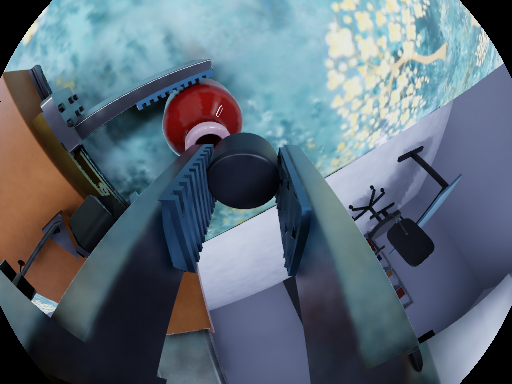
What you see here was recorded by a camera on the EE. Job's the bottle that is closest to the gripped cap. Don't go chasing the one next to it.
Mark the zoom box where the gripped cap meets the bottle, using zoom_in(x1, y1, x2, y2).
zoom_in(140, 70, 310, 240)
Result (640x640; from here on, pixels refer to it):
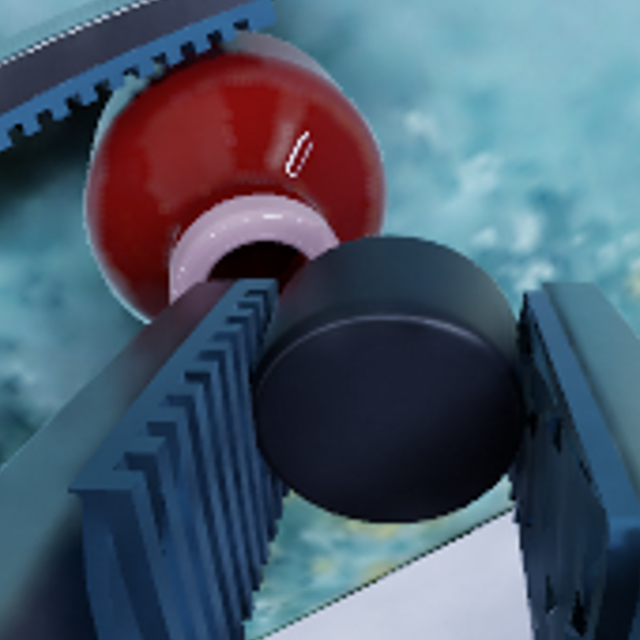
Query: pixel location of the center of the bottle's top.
[262, 298]
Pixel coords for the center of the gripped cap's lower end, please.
[393, 347]
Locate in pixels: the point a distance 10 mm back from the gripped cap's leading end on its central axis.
[387, 405]
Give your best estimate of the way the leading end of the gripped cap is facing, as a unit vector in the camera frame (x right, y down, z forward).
[0.01, -0.66, 0.75]
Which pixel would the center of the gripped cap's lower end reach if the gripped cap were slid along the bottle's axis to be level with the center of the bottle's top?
[356, 274]
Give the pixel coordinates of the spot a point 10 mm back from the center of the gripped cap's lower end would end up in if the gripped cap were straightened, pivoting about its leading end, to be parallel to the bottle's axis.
[424, 408]
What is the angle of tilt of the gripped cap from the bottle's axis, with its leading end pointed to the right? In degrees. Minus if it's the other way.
18
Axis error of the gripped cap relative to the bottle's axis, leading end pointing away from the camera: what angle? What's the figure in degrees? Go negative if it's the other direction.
9
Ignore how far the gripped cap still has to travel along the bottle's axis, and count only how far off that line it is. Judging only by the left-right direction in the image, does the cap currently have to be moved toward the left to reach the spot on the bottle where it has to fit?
Yes
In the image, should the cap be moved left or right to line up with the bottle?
Left
